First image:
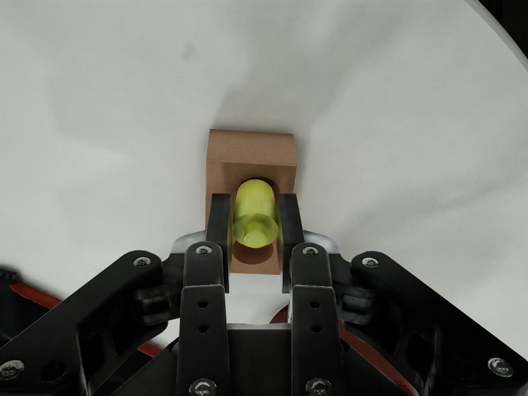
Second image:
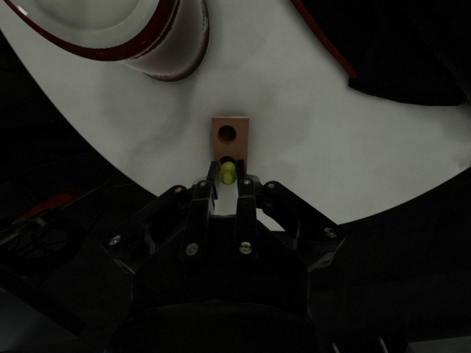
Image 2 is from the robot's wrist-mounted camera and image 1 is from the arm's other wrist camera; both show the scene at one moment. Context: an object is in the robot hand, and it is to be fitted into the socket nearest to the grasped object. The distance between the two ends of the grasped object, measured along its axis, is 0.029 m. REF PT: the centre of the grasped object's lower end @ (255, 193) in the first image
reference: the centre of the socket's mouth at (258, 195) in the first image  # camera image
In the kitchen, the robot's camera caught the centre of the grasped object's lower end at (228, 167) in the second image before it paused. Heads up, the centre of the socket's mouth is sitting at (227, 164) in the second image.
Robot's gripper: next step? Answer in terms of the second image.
Shift the object 2.0 mm to the left and 2.8 mm toward the viewer. Then push it straight in.
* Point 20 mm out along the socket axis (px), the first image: (259, 226)
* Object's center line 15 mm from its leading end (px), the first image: (255, 216)
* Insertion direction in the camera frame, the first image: [-0.02, -0.63, 0.78]
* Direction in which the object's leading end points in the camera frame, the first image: [-0.02, -0.62, 0.79]
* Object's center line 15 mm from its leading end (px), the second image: (228, 173)
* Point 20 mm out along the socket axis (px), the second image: (226, 171)
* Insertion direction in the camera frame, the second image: [0.00, -0.43, 0.90]
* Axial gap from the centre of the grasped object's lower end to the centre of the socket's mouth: 2.5 mm
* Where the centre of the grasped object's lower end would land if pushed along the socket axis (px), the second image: (228, 167)
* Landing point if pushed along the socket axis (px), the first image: (255, 189)
